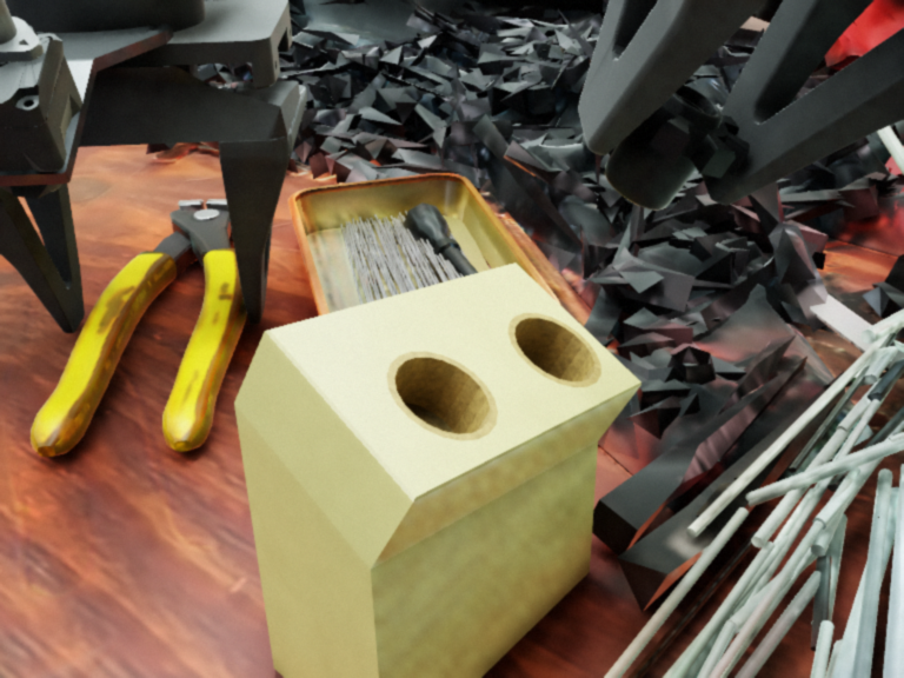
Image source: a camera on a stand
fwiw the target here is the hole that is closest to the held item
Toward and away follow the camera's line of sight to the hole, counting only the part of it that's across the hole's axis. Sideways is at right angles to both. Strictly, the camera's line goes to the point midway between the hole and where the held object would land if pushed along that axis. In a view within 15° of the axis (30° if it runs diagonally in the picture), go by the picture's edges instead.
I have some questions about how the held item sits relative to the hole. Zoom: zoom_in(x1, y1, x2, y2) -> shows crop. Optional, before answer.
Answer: zoom_in(370, 0, 800, 430)
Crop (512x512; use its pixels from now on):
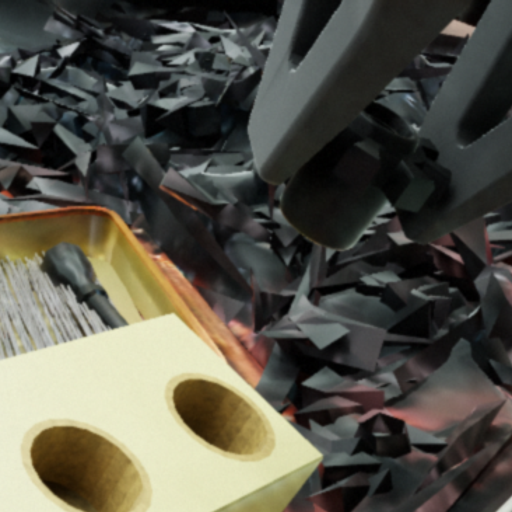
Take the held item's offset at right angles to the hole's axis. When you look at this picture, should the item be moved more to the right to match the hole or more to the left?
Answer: right
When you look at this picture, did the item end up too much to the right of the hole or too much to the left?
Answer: left
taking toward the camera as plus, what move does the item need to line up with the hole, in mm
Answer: +7.3 mm
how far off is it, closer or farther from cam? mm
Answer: farther, 7.3 mm
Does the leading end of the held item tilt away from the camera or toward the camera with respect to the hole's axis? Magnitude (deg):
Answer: toward, 1°
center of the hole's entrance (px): (220, 415)
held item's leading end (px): (313, 225)
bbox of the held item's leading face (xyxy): [276, 198, 351, 254]
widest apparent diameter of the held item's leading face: 87 px
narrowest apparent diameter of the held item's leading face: 32 px
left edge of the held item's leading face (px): (277, 201)
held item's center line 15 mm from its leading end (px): (368, 146)
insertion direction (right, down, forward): [-0.41, 0.71, 0.57]
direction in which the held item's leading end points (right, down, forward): [-0.43, 0.70, 0.56]
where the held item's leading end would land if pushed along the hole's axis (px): (211, 383)
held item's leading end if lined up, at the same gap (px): (327, 256)
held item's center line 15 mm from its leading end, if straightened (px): (366, 145)
